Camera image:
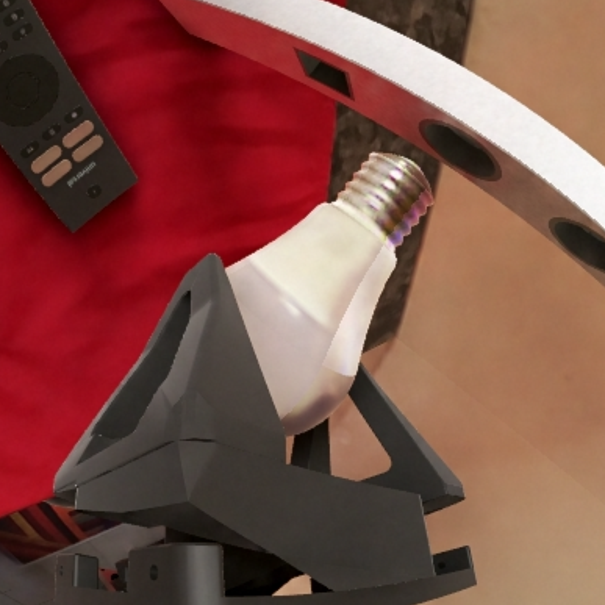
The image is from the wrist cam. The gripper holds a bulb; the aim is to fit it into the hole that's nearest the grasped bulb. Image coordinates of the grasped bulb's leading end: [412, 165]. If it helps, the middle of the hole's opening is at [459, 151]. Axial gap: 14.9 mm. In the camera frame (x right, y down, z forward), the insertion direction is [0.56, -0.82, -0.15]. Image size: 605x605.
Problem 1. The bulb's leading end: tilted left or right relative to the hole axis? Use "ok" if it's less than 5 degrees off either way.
ok
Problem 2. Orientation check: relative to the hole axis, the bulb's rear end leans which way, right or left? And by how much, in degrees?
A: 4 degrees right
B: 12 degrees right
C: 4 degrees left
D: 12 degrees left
C
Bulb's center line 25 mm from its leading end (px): [366, 223]
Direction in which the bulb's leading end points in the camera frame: [0.61, -0.78, -0.14]
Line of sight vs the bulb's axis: 74 degrees
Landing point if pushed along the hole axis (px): [435, 131]
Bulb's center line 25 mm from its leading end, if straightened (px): [370, 226]
